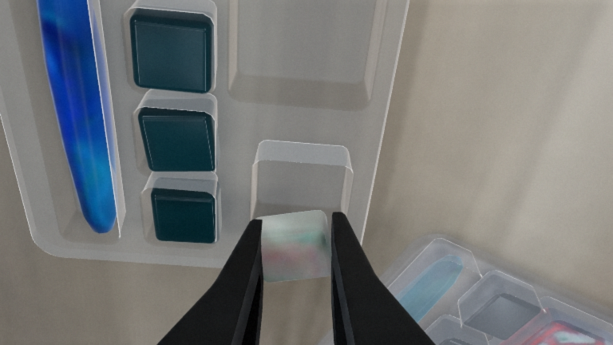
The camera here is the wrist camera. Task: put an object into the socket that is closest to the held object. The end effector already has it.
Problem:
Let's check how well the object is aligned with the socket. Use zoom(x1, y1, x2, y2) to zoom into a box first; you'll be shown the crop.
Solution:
zoom(240, 120, 420, 300)
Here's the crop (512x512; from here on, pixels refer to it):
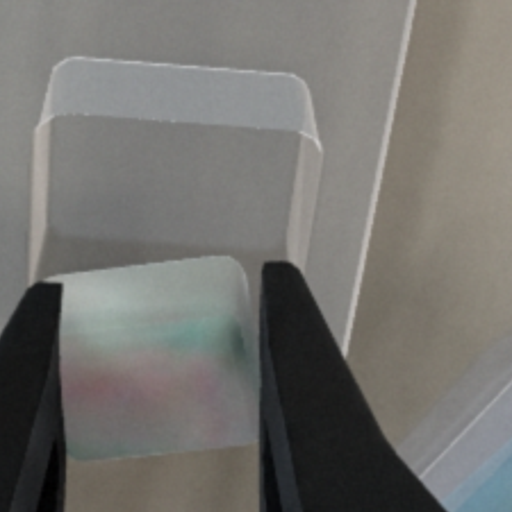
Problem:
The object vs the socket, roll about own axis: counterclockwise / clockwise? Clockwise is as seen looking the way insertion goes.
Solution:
counterclockwise
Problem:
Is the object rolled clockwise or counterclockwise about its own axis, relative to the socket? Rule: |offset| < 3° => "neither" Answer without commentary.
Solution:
counterclockwise
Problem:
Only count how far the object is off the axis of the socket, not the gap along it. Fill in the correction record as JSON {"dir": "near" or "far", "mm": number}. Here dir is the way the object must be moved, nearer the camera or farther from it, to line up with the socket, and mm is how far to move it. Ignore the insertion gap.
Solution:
{"dir": "near", "mm": 4}
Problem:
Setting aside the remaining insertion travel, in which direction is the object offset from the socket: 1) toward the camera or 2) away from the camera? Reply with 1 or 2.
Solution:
2
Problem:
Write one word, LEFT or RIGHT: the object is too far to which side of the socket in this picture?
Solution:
LEFT
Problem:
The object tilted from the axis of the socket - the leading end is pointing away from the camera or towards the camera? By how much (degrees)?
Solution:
0°
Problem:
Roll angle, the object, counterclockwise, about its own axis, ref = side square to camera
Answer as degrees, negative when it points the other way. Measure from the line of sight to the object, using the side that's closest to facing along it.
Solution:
12
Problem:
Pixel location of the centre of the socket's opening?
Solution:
(170, 229)
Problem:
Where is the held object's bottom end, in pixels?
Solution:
(152, 325)
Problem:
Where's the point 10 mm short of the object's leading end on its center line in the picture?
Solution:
(150, 397)
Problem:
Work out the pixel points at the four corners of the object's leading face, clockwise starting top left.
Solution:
(31, 269), (240, 243), (267, 378), (71, 401)
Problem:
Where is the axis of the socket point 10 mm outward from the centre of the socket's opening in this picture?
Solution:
(168, 293)
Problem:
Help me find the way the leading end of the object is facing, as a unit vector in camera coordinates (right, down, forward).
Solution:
[0.01, -0.61, 0.79]
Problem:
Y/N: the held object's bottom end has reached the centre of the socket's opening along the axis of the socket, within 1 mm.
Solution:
no
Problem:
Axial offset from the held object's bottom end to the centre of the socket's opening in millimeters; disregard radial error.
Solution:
11 mm
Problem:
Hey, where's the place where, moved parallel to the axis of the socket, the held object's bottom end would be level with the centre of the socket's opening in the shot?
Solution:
(155, 255)
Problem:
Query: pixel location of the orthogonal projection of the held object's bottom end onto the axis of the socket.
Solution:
(168, 298)
